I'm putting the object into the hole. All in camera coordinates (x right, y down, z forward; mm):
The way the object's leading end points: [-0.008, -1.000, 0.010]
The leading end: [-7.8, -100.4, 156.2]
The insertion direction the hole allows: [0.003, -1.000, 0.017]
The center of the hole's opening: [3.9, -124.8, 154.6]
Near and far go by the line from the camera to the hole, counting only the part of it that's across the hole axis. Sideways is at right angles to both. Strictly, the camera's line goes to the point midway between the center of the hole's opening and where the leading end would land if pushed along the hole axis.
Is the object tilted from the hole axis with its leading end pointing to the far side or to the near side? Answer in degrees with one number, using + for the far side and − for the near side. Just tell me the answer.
0
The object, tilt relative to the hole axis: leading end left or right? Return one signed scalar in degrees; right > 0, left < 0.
-1
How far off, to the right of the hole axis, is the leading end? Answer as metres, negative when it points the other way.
-0.012
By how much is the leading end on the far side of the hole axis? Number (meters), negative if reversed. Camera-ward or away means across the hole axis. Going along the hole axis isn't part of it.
0.002
